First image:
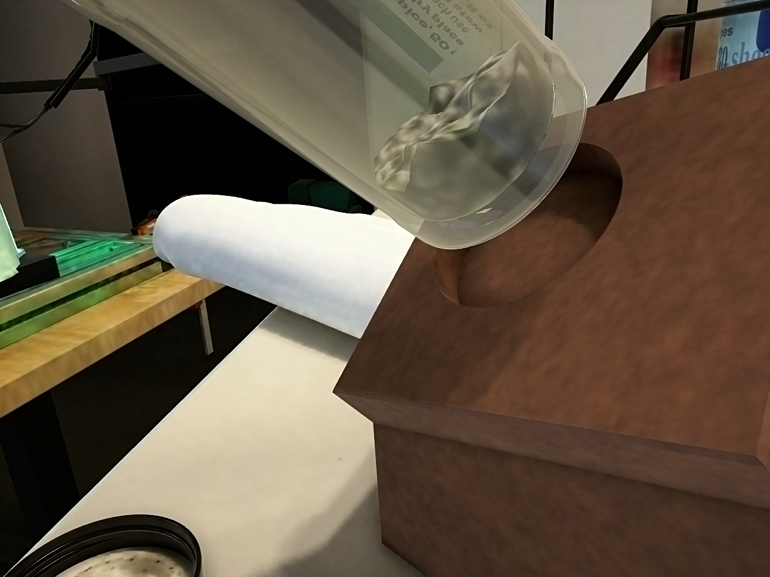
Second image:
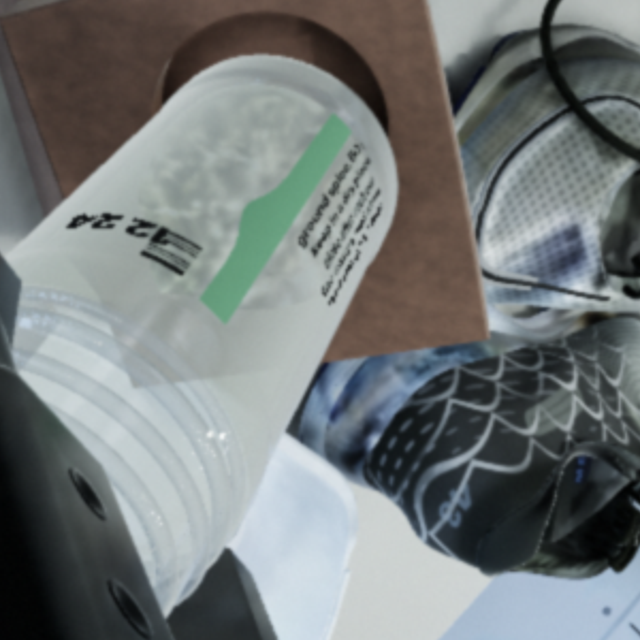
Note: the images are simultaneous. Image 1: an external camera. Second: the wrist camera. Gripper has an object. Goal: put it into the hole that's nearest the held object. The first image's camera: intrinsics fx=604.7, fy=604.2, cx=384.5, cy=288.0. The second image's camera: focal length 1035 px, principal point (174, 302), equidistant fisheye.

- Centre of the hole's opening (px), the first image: (519, 221)
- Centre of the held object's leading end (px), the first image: (491, 154)
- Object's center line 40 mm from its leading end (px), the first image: (355, 37)
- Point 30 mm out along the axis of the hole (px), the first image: (444, 129)
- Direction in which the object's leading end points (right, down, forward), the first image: [0.72, 0.41, 0.57]
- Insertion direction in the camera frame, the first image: [0.63, 0.59, 0.50]
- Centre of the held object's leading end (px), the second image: (277, 170)
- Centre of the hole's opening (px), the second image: (268, 126)
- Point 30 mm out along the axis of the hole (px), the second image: (248, 187)
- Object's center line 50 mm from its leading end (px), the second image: (175, 307)
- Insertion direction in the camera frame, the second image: [0.20, -0.51, 0.83]
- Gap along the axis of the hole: 18.1 mm
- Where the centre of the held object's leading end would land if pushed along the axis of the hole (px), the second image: (287, 135)
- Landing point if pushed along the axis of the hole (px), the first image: (533, 208)
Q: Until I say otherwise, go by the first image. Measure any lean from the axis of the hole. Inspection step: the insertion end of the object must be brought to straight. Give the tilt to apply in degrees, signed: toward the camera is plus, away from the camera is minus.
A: 7.9°
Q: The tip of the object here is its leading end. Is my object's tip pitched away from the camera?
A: Yes.
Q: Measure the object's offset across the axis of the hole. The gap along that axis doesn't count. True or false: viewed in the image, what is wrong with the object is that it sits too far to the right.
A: True
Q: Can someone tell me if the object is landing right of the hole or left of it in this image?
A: It's landing right of it.
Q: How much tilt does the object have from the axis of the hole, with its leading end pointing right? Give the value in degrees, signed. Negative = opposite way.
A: 9.1
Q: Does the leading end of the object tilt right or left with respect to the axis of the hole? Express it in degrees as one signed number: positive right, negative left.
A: 9.1
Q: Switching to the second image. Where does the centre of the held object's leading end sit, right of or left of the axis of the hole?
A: Right
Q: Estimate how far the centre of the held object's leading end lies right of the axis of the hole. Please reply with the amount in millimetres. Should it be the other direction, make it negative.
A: 4.2
